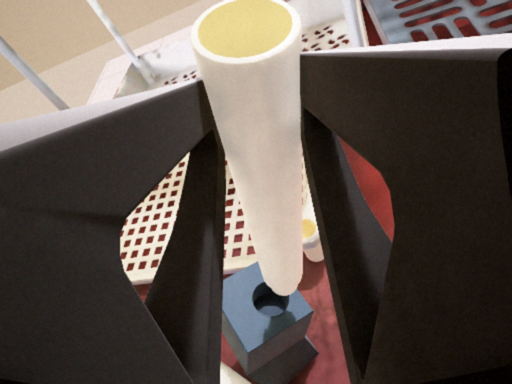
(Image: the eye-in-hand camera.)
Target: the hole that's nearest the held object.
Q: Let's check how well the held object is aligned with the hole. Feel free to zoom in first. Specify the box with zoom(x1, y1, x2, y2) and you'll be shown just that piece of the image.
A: zoom(190, 160, 410, 380)
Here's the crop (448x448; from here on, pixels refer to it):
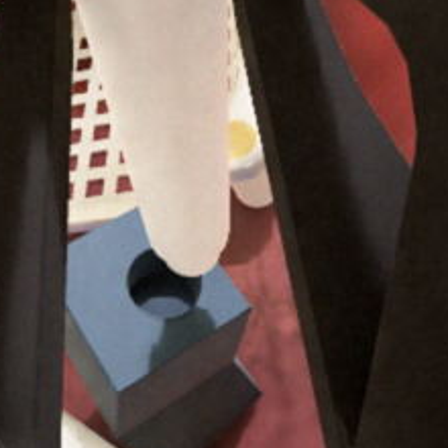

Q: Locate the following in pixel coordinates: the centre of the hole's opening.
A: [164, 281]

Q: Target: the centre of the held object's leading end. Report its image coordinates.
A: [191, 246]

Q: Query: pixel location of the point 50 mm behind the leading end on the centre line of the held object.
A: [178, 164]

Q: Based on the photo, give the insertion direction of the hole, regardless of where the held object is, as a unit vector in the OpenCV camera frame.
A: [-0.02, 0.66, 0.75]

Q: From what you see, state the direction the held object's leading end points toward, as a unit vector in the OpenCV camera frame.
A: [0.11, 0.52, 0.84]

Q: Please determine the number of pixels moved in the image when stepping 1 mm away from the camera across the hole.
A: 3.4

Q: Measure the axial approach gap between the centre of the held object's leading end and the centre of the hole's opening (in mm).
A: 24.3 mm

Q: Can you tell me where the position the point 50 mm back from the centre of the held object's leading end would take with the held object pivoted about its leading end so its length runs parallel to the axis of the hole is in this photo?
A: [211, 128]

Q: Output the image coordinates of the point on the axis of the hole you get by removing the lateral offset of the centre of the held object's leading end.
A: [169, 239]

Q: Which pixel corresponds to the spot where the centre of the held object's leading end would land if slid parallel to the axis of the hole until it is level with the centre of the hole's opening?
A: [183, 288]

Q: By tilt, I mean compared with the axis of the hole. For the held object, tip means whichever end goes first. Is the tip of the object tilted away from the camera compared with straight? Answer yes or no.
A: yes

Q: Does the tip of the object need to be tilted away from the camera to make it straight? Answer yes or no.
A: no

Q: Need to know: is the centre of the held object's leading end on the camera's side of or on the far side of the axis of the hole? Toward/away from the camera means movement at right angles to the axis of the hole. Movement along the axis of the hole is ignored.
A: camera's side

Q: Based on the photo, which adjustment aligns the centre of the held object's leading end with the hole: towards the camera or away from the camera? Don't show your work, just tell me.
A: away

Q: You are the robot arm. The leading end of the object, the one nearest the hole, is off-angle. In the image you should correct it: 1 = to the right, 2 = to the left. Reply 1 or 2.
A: 2

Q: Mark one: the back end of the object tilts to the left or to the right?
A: left
